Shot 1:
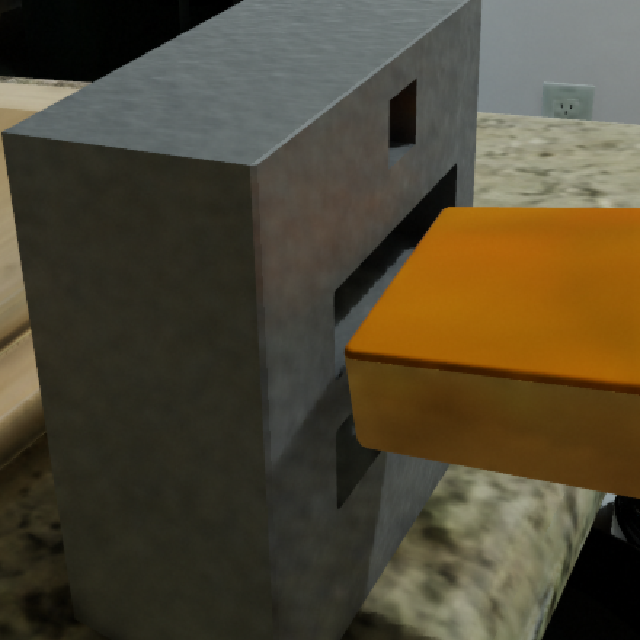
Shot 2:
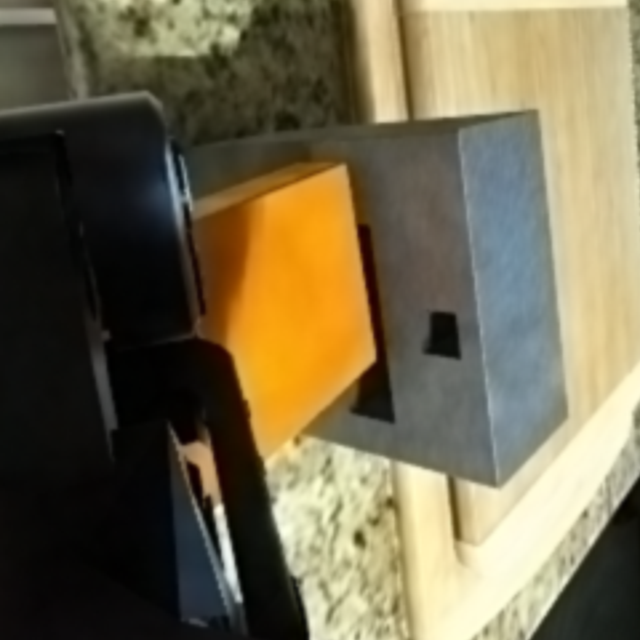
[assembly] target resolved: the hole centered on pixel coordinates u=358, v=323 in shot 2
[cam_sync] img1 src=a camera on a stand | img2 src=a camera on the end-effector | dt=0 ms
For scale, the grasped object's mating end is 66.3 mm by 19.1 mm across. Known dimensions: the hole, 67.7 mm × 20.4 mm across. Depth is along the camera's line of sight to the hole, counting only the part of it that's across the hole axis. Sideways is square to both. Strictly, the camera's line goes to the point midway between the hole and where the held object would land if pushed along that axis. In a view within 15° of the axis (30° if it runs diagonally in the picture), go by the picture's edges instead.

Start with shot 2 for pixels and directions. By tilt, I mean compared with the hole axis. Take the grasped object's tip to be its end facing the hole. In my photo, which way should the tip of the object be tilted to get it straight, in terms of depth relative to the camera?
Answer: Toward the camera
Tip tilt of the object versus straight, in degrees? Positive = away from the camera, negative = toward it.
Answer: +5°
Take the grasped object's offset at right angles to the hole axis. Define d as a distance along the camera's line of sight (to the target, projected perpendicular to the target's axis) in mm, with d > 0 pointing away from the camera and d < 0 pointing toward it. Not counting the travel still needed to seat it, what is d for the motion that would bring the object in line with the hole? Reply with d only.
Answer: 11.4
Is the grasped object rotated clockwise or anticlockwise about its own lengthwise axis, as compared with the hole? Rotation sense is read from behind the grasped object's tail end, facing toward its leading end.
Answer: Clockwise
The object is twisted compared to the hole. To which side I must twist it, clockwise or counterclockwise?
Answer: Counterclockwise
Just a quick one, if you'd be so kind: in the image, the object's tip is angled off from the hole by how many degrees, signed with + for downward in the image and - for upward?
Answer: -7°
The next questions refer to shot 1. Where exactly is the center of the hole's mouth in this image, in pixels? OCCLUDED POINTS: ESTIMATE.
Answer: (401, 263)
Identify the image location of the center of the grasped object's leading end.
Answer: (402, 313)
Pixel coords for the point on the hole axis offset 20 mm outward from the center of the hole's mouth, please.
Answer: (508, 283)
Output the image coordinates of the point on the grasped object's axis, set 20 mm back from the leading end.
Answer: (525, 323)
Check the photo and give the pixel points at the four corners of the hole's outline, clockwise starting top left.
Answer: (457, 162), (454, 241), (335, 383), (333, 292)
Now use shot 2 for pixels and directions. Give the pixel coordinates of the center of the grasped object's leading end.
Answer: (338, 262)
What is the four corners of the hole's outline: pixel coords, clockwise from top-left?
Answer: (322, 223), (369, 224), (395, 424), (349, 412)
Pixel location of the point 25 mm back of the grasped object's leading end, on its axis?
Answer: (291, 292)
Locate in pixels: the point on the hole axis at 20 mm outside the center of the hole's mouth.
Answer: (318, 344)
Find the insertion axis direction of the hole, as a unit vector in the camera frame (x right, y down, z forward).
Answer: [0.61, -0.18, 0.77]
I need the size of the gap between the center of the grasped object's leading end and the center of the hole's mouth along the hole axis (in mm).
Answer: 8.5
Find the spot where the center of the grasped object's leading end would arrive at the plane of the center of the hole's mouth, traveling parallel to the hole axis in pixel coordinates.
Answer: (355, 255)
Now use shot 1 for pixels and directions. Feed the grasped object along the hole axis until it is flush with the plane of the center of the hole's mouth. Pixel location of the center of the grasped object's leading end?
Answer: (356, 303)
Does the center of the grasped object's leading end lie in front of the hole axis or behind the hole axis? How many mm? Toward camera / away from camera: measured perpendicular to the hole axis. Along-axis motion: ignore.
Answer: 21.4 mm in front
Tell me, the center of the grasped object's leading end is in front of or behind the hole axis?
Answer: In front
